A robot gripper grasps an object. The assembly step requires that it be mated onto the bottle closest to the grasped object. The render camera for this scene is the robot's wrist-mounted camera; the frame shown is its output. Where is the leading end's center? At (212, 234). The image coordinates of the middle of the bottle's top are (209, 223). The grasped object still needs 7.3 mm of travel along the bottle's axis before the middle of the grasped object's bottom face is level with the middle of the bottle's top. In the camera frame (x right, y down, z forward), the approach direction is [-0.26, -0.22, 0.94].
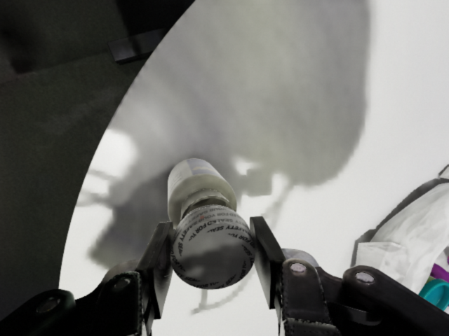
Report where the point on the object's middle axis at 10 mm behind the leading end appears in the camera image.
(213, 247)
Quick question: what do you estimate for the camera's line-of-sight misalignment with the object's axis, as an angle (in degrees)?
37
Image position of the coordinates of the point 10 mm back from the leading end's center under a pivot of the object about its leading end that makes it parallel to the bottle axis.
(216, 245)
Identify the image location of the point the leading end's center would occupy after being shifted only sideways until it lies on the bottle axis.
(212, 229)
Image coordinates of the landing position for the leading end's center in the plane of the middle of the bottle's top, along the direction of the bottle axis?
(210, 227)
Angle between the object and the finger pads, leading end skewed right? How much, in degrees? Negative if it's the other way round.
0
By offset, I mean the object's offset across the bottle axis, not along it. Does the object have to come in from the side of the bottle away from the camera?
Yes
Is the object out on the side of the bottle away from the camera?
Yes
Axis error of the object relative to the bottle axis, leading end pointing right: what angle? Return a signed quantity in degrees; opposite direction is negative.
+12
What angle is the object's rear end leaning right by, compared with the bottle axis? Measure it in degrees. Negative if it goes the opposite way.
-12
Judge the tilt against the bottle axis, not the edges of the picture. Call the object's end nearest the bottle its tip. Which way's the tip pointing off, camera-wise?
Toward the camera.
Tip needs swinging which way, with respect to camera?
Away from the camera.
